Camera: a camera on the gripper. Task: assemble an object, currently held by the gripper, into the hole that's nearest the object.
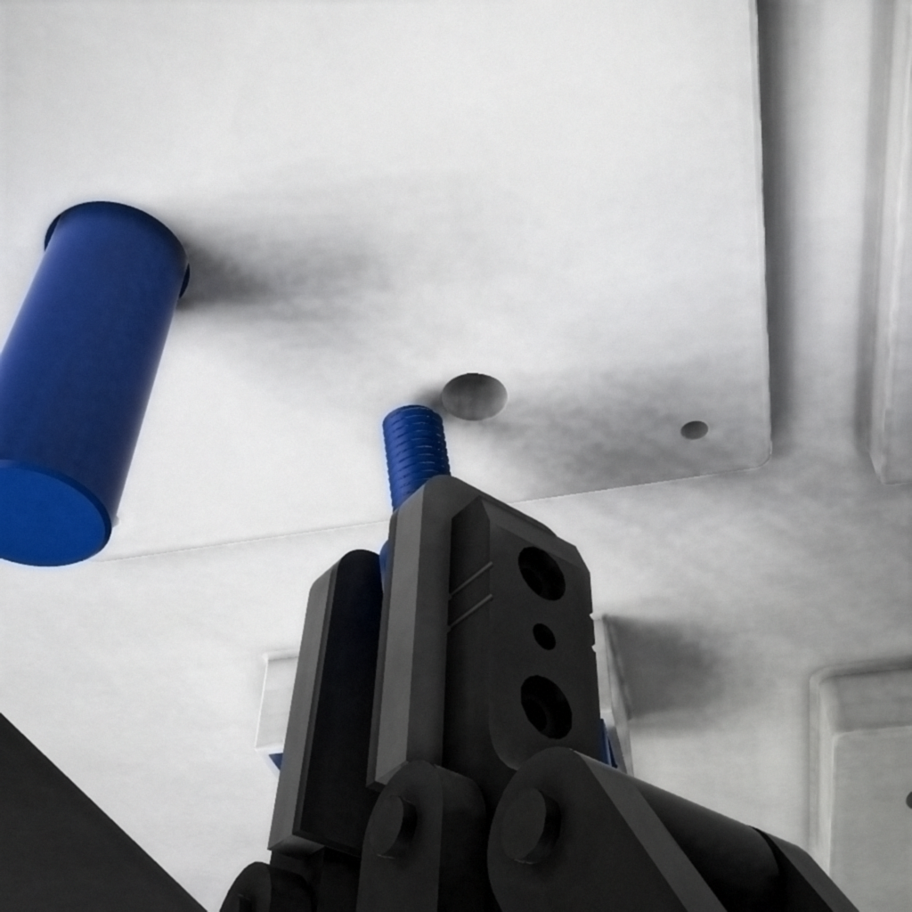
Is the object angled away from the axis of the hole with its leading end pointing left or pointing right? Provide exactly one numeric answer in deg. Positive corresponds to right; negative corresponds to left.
-8

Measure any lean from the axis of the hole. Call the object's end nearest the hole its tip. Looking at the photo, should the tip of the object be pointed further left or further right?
It should be pointed further right.

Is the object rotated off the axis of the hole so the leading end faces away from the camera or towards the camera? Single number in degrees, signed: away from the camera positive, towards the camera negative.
-7

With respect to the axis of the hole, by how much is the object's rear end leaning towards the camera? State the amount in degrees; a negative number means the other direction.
-7

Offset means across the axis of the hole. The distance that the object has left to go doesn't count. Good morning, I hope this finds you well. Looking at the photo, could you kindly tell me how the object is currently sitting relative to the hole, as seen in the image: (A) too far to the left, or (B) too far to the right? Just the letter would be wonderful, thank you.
A

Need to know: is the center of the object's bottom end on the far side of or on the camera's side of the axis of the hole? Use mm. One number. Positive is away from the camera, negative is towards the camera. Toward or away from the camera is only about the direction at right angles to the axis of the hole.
0.3
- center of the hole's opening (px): (474, 397)
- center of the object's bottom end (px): (412, 422)
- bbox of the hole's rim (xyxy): [442, 374, 506, 420]
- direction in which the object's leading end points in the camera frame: [-0.13, -0.80, 0.59]
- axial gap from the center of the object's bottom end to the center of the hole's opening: 4.7 mm
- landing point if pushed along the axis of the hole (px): (413, 398)
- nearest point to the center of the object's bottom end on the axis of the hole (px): (474, 422)
